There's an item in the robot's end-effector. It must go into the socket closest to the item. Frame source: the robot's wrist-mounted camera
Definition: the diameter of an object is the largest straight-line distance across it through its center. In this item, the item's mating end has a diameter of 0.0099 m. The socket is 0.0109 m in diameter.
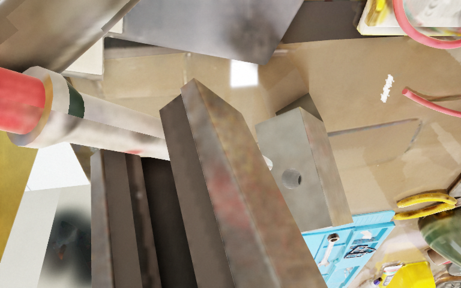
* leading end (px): [266, 165]
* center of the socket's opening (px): [291, 178]
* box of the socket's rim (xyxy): [281, 168, 301, 189]
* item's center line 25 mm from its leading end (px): [241, 159]
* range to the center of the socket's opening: 17.1 cm
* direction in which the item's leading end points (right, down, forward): [0.48, 0.15, 0.86]
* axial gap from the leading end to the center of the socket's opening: 27.6 mm
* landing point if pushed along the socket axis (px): [290, 170]

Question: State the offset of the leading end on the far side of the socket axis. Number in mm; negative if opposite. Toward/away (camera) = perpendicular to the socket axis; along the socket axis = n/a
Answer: 1.3

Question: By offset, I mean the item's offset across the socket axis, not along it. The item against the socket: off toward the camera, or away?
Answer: away

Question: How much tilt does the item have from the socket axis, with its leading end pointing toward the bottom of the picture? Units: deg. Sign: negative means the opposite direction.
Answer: 0.8

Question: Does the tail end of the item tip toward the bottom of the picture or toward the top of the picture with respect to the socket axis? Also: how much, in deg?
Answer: up, 0.8°

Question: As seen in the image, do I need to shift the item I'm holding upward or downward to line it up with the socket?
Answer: downward

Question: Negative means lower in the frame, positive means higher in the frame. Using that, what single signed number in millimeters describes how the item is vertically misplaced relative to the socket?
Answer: +4.2 mm

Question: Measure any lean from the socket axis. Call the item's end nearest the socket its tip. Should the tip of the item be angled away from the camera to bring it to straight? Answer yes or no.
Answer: no

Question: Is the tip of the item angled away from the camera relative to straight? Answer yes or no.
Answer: yes
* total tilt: 4.4°
